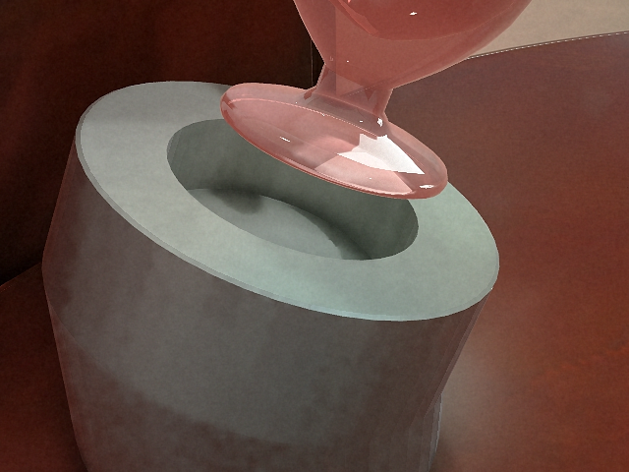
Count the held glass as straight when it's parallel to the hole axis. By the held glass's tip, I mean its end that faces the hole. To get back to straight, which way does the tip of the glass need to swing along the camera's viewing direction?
Away from the camera
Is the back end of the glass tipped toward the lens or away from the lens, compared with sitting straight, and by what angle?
Away from the lens, 7°
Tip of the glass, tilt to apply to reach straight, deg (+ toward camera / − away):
-7°
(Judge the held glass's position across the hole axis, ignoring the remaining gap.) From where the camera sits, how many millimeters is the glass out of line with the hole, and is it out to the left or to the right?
5.3 mm, to the right
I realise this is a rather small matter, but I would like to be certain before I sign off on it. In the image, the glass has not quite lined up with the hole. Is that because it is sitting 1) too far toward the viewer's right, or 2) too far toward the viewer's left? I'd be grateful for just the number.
1
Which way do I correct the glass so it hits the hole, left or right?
left
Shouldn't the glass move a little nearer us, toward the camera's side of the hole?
Yes
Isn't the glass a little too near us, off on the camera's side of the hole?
No
